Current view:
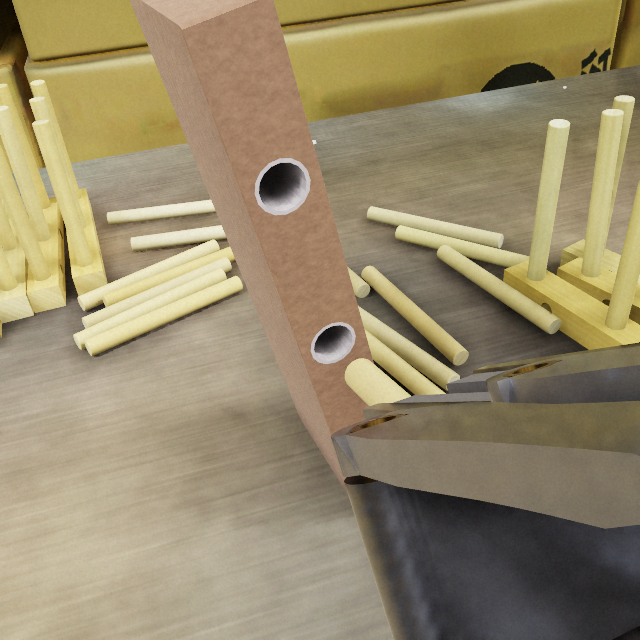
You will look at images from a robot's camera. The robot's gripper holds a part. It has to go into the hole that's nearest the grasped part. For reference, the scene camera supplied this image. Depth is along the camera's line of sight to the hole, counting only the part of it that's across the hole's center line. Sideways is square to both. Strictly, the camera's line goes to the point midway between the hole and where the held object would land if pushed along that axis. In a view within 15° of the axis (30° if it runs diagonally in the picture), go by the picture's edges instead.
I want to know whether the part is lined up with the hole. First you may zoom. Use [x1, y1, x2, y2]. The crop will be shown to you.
[280, 290, 430, 440]
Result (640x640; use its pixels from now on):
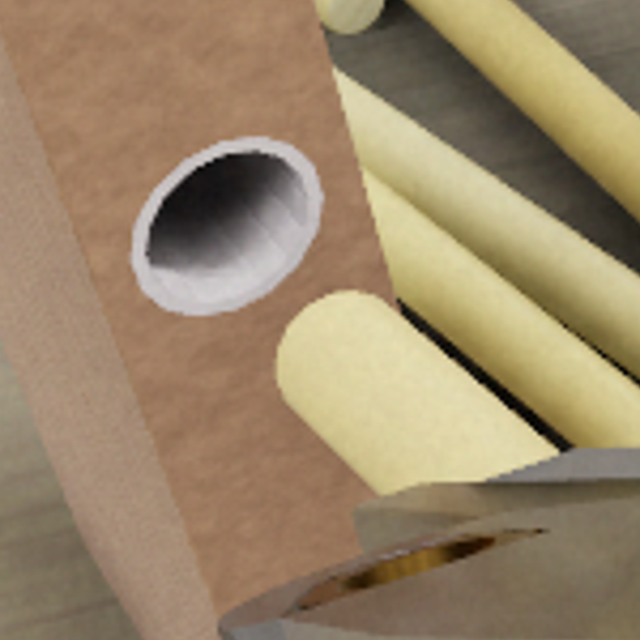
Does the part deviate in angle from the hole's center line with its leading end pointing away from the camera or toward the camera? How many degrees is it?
Away, 13°
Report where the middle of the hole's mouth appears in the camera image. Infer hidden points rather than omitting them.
[227, 227]
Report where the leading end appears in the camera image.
[337, 354]
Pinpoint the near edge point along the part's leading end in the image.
[299, 308]
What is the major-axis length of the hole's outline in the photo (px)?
181 px
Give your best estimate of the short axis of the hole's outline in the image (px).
131 px
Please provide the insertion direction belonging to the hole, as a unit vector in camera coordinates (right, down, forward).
[-0.41, -0.51, 0.76]
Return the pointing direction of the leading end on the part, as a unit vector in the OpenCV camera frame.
[-0.35, -0.30, 0.89]
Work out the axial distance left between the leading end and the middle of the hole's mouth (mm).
16 mm
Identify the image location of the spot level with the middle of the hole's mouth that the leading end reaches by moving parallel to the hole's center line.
[233, 224]
